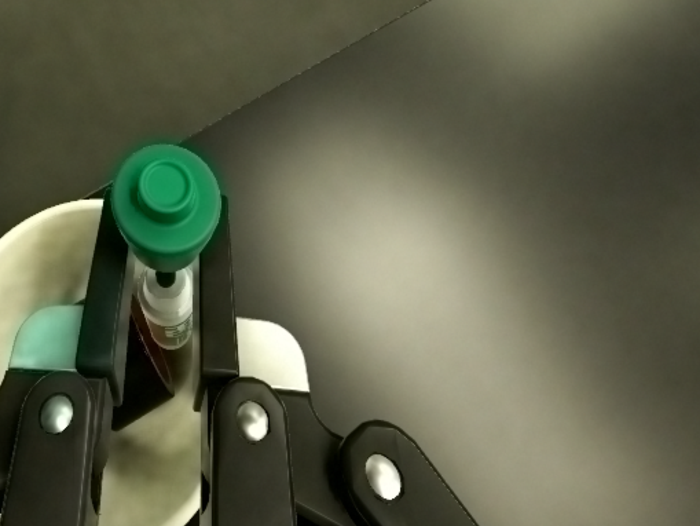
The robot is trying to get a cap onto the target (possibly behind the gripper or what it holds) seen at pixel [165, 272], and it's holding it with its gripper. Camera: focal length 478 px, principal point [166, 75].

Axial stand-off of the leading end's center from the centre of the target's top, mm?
Hard to tell when looking along the axis: about 20 to 34 mm. A side view would help.
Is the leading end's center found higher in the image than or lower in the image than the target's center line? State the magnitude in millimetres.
Higher, 6.3 mm
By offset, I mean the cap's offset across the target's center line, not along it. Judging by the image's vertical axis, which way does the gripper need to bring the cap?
Down
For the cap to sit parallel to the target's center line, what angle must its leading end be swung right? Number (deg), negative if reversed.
5
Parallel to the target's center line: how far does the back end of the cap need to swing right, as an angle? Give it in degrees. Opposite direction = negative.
-5
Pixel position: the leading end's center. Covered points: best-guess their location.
[164, 230]
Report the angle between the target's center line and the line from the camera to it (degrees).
6°
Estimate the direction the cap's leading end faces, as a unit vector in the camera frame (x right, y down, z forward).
[-0.01, 0.55, 0.83]
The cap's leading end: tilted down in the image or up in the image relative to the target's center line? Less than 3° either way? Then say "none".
Down
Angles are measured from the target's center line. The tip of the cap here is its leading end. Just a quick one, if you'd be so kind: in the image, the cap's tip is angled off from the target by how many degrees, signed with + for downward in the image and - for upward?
+7°
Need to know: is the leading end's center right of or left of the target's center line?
Right
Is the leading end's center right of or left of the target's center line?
Right
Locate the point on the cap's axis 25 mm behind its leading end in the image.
[165, 187]
